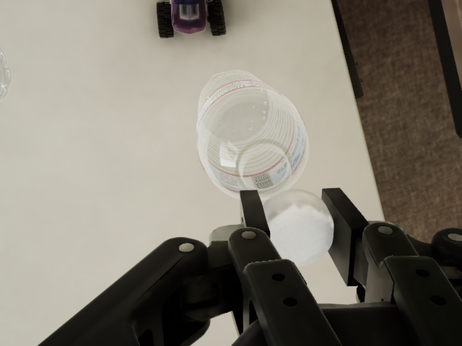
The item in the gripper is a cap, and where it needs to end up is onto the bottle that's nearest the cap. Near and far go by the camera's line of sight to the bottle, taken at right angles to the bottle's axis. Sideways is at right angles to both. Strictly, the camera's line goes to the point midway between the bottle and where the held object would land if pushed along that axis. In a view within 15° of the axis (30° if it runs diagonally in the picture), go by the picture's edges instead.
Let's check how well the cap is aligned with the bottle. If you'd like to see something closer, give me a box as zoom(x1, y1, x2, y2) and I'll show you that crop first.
zoom(220, 130, 370, 280)
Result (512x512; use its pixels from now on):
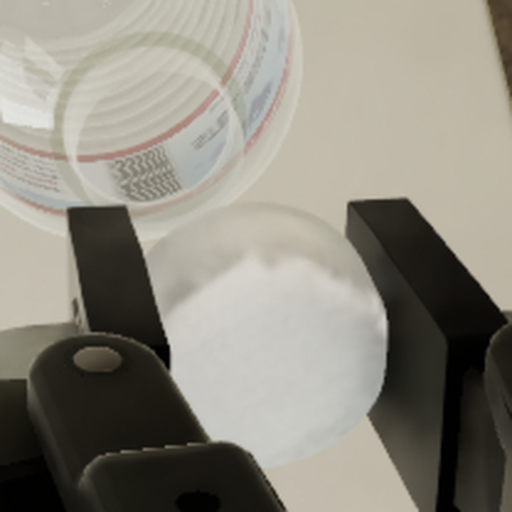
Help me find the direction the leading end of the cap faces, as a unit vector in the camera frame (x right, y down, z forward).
[-0.06, -0.39, 0.92]
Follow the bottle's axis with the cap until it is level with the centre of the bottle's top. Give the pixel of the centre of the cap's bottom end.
[195, 211]
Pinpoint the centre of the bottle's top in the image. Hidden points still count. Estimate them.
[160, 153]
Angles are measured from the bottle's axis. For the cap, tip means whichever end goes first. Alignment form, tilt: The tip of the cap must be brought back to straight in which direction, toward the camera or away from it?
The tip must be brought back 3° away from the camera.
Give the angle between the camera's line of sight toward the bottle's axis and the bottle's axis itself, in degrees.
21
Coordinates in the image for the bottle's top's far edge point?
[195, 223]
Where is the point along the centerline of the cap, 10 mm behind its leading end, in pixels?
[263, 359]
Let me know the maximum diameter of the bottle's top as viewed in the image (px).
171
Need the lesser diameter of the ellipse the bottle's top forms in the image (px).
157
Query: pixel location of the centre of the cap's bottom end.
[245, 313]
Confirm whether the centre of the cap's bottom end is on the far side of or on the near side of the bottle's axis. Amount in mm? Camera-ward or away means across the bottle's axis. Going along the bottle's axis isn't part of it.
9.7 mm to the far side
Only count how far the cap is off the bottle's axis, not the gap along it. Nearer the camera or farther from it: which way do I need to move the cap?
Nearer the camera.
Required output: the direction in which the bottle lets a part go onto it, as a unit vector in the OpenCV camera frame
[-0.07, -0.32, 0.94]
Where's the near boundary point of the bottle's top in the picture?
[125, 80]
